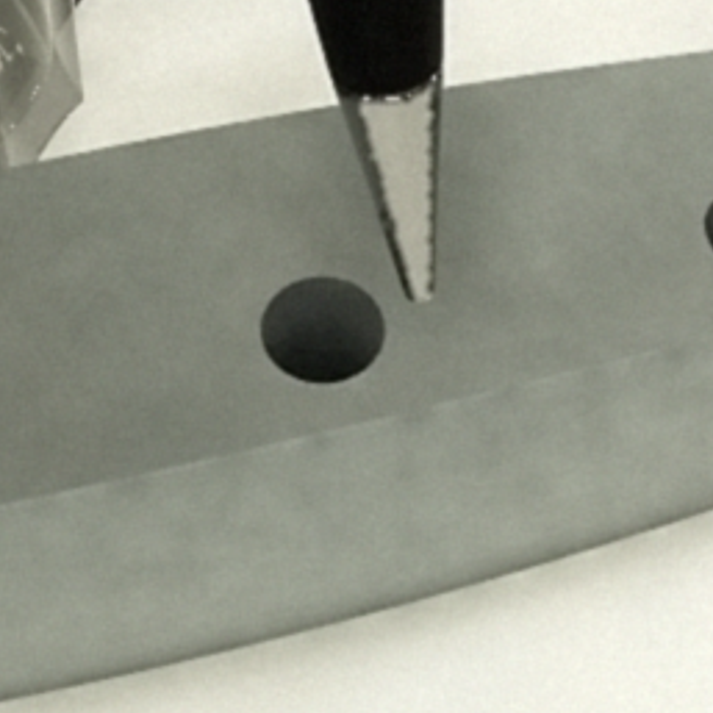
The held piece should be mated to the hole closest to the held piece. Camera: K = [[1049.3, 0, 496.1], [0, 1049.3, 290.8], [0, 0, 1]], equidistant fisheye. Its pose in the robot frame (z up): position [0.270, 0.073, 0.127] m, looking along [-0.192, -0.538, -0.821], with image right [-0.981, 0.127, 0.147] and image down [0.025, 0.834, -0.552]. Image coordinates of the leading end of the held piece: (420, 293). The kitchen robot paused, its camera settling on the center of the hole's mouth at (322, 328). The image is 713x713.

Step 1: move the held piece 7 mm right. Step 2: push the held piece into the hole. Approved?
No. That move goes the wrong way. Tilt the held piece's back end 11.6 degrees right and 11.7 degrees to the near side, pivoting on its lower end. Shift the held piece 7 mm left. Then slide it straight in.

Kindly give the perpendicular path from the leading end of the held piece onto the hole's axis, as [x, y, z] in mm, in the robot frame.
[7.2, -1.2, 0.0]

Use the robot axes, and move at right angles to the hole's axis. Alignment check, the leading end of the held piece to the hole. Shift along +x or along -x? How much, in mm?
7 mm +x

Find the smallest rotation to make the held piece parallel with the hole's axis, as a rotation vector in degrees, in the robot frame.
[-13, -10, 0]

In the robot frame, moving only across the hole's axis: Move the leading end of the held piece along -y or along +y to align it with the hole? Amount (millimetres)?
1 mm -y

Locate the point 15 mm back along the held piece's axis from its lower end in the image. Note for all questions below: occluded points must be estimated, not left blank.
(395, 131)

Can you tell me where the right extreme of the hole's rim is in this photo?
(385, 333)

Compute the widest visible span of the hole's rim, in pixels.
124

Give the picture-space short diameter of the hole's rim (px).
106

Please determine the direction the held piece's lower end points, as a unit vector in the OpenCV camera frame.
[0.06, 0.71, 0.70]

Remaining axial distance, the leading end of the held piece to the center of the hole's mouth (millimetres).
7 mm

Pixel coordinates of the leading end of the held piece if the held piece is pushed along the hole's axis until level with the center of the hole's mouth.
(413, 338)

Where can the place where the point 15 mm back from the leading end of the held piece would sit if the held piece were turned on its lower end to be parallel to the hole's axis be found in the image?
(440, 163)
